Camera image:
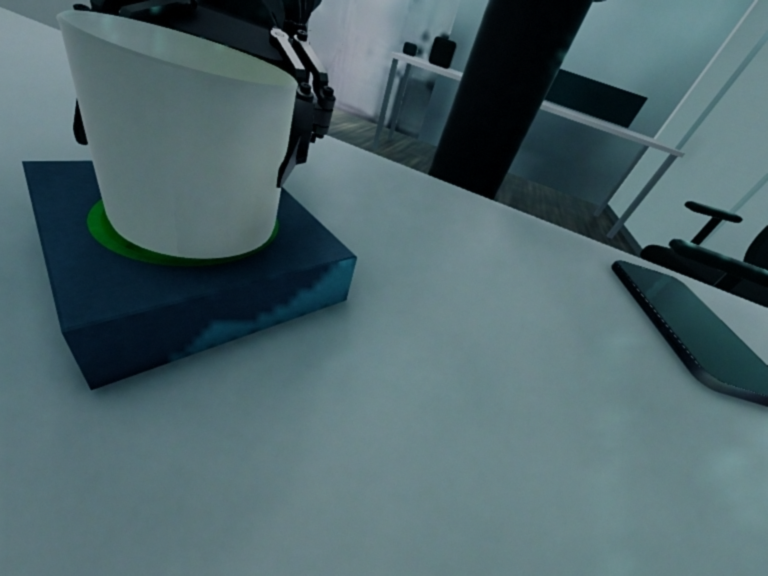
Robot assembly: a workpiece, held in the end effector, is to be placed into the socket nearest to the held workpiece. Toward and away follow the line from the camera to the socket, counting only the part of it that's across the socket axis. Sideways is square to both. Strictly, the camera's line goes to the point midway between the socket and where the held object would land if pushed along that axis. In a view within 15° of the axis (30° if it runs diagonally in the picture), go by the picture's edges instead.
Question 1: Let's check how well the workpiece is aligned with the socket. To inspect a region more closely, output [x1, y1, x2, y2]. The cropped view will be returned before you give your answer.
[0, 0, 410, 410]
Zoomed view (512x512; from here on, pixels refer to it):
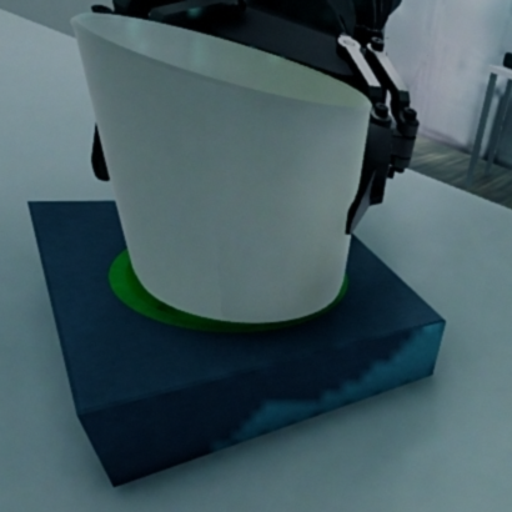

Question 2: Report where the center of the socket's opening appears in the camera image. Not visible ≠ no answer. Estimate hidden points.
(241, 270)

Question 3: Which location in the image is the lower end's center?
(249, 274)

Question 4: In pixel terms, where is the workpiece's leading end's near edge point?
(255, 325)

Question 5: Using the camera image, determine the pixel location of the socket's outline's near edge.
(246, 324)

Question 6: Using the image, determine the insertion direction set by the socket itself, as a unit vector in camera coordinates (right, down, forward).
[-0.26, 0.75, 0.61]

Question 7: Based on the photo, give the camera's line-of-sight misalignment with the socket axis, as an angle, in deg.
60 deg

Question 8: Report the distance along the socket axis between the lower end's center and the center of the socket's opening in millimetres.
2 mm

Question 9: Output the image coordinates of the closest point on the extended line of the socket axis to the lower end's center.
(241, 266)

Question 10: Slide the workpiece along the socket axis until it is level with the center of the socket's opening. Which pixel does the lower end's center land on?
(249, 278)

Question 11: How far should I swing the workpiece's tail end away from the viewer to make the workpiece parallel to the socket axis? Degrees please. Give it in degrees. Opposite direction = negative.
0

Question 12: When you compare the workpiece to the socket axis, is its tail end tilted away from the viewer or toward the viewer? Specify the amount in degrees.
0 deg

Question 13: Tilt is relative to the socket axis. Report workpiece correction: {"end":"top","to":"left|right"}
{"end":"top","to":"left"}

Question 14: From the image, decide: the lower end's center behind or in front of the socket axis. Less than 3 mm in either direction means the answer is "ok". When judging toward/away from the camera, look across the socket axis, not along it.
in front
